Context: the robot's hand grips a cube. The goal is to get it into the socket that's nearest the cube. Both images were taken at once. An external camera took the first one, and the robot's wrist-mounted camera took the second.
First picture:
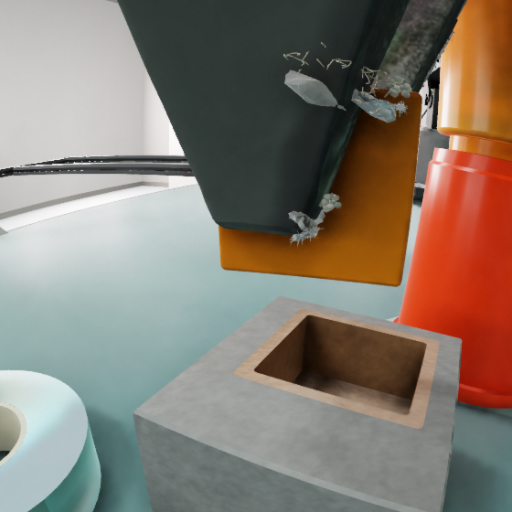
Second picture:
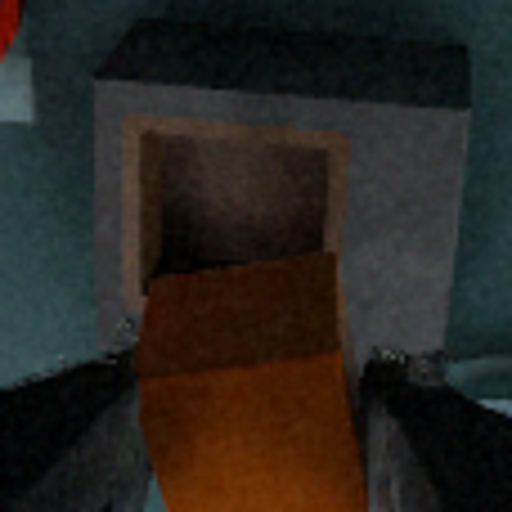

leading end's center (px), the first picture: (319,247)
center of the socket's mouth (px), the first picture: (349,356)
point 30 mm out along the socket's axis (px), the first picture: (371,197)
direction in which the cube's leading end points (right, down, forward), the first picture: [0.00, 0.85, 0.53]
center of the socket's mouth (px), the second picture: (231,226)
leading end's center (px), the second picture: (259,342)
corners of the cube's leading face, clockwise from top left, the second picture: (148,276), (335,248), (364,404), (189,428)
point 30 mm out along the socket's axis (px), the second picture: (193,329)
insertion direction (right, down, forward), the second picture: [0.12, -0.33, 0.94]
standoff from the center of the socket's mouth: 21.9 mm
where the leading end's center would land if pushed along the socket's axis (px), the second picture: (280,267)
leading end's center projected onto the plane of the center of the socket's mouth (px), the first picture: (306,366)
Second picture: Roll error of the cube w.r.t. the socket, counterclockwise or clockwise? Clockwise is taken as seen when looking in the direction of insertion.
counterclockwise
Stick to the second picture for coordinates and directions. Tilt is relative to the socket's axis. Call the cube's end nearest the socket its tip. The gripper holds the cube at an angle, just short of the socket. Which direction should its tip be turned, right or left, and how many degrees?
Right, 6 degrees
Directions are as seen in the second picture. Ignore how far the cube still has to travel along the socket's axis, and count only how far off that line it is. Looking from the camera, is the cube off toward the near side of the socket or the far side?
Far side
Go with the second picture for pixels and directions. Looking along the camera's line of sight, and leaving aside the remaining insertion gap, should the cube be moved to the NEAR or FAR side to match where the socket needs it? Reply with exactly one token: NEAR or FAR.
NEAR
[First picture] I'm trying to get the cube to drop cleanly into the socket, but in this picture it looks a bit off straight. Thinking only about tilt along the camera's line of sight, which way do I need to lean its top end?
Away from the camera
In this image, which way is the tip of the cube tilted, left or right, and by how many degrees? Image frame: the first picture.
Right, 2 degrees
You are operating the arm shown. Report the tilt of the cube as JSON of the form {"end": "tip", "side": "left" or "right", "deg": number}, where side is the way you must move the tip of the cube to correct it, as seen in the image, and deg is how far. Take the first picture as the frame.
{"end": "tip", "side": "left", "deg": 2}
